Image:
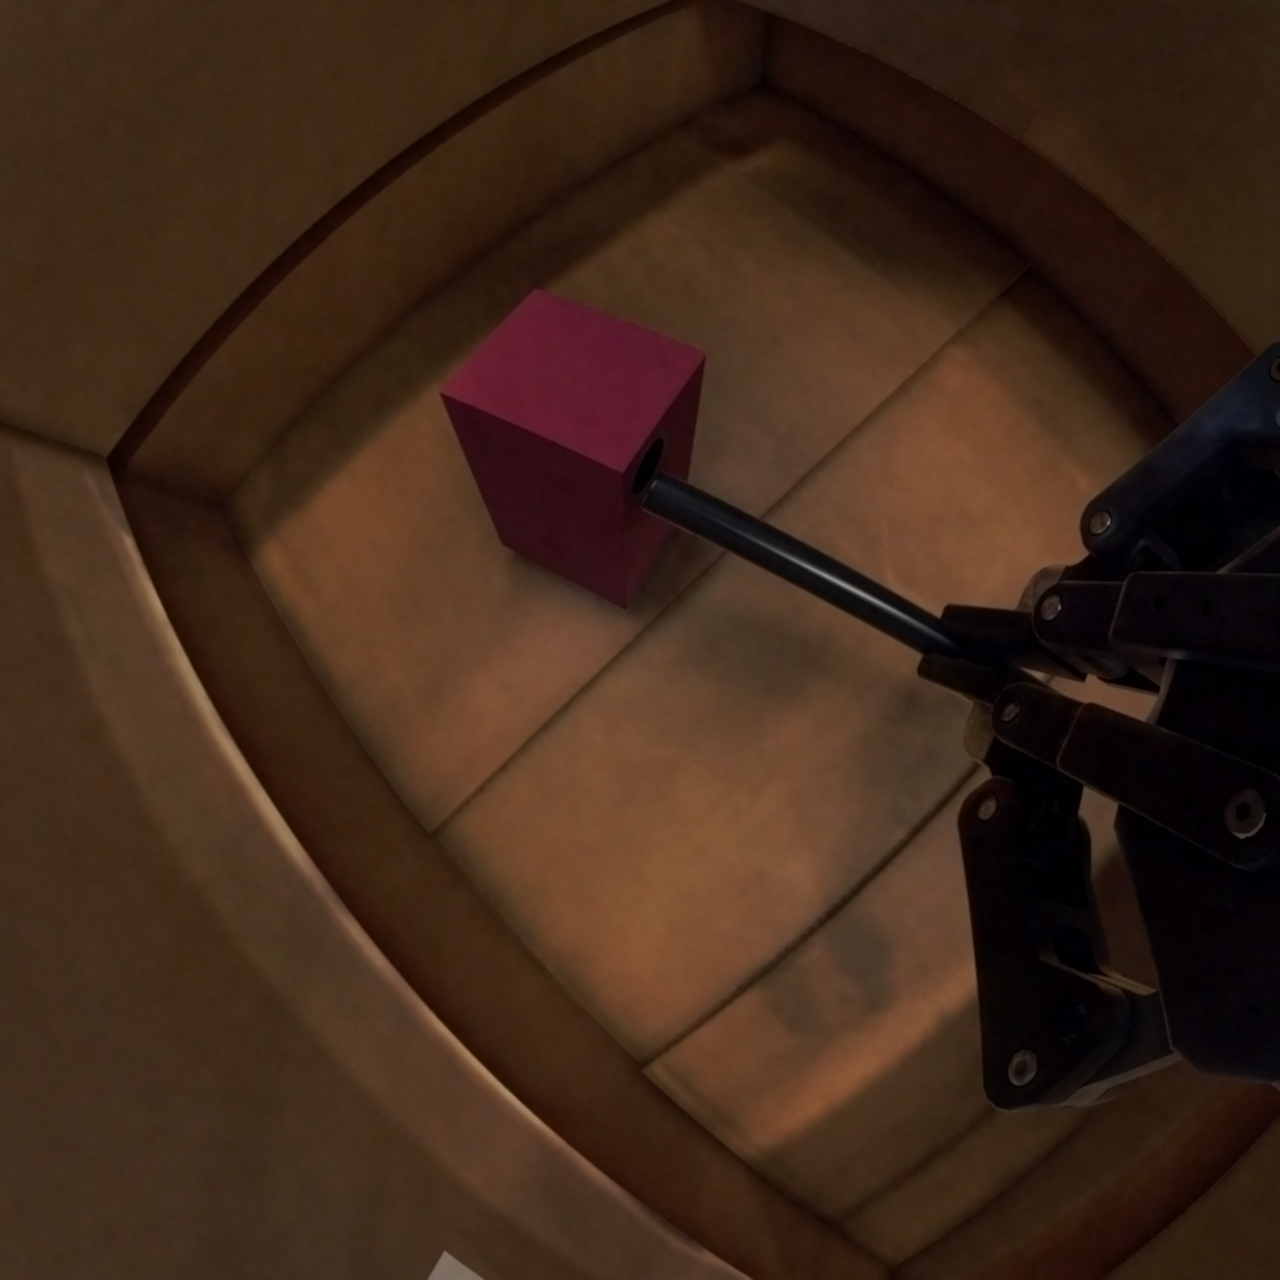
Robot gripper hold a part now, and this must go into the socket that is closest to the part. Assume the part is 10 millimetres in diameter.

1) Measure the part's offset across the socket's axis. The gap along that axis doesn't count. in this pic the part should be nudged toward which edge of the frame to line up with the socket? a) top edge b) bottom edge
a
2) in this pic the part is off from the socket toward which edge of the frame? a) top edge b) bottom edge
b
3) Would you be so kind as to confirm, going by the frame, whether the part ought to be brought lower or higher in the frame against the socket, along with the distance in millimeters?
Higher, 4.4 mm
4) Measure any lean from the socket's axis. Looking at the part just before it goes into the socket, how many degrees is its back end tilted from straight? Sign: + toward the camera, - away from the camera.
-11°
